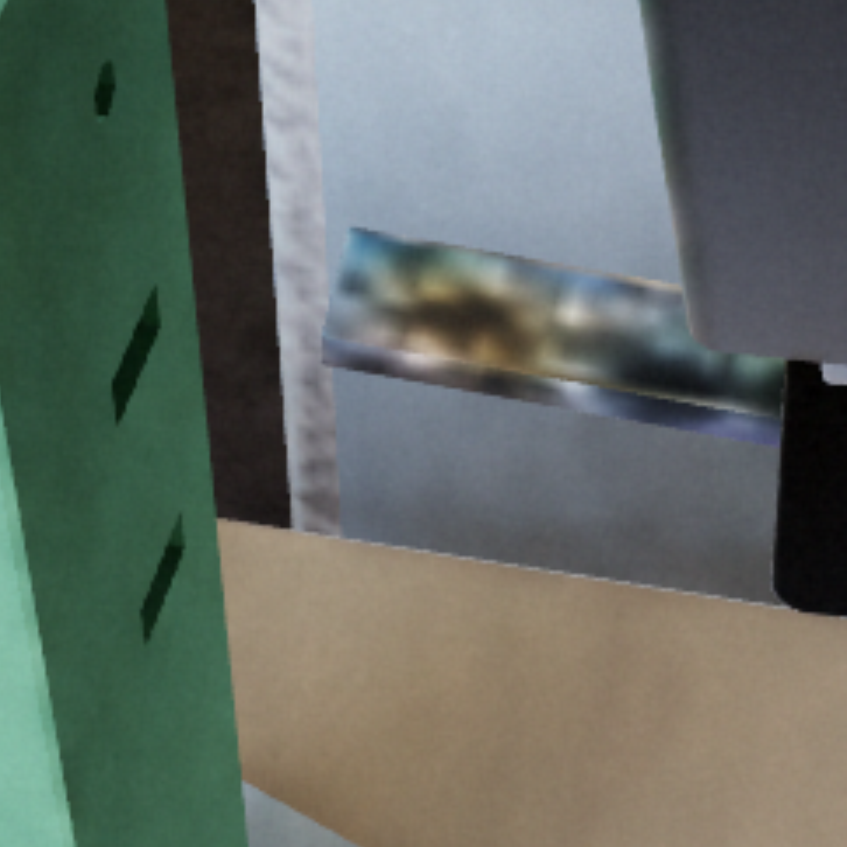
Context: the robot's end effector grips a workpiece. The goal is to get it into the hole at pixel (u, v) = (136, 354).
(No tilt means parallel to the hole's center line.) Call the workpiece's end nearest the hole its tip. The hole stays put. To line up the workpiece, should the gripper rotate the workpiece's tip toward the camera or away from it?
Rotate the tip 6° away from the camera.

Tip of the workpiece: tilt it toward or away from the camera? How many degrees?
Away, 6°

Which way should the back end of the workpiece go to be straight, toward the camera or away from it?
Toward the camera, by 6°.

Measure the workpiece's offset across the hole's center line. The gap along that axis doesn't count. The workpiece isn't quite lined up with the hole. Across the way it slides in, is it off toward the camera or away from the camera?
toward

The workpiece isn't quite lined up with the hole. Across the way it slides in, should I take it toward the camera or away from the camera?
away

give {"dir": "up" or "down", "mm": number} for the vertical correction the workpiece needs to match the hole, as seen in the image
{"dir": "down", "mm": 5.5}
